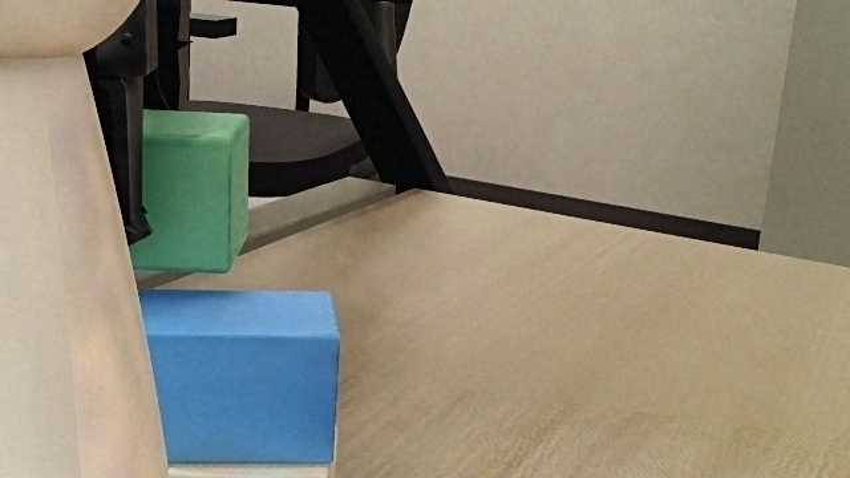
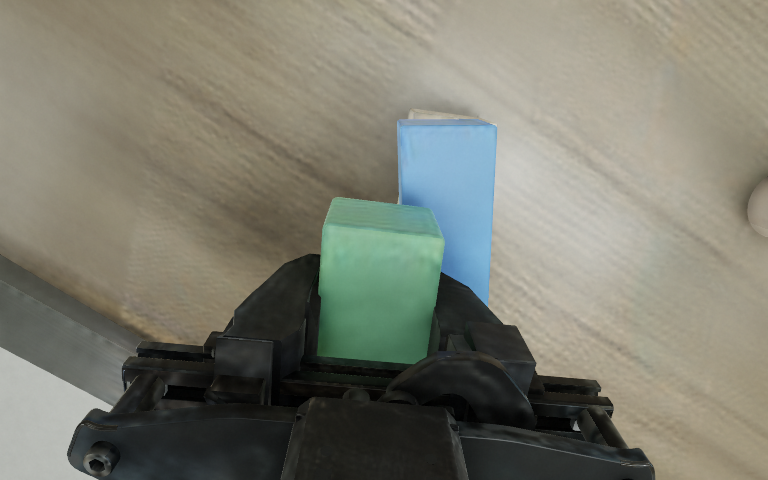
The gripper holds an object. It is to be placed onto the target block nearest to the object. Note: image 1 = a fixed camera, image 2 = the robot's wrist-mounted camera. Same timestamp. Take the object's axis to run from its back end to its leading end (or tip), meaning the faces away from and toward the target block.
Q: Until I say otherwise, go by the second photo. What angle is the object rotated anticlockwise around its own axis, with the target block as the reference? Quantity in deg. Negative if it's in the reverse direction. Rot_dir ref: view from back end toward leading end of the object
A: -7.8
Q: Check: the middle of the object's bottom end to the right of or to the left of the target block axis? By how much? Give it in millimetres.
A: Left, 26 mm
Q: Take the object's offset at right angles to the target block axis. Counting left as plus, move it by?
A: -26 mm
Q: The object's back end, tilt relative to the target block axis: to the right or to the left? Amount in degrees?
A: Right, 0.3°
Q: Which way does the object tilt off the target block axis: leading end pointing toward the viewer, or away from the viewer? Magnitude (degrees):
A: Toward, 1.1°
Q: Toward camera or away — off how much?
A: 16 mm away from the camera.
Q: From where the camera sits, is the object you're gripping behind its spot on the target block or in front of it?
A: Behind
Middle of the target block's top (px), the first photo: (198, 310)
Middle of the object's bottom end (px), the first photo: (110, 249)
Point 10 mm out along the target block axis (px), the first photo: (199, 264)
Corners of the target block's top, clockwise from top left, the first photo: (61, 286), (332, 290), (344, 335), (42, 332)
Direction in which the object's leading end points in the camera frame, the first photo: [-0.06, 0.96, 0.28]
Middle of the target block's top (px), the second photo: (448, 222)
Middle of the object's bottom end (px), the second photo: (373, 293)
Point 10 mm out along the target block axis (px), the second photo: (452, 231)
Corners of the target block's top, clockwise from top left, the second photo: (399, 125), (498, 122), (492, 310), (403, 313)
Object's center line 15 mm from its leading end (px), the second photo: (372, 314)
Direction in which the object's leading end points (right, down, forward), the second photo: [-0.02, -0.30, 0.95]
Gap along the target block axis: 6 mm
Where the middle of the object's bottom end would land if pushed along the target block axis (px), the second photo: (373, 286)
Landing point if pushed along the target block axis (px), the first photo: (110, 273)
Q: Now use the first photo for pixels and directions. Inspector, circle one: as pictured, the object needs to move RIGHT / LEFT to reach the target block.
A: Right
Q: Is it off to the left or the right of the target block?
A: left
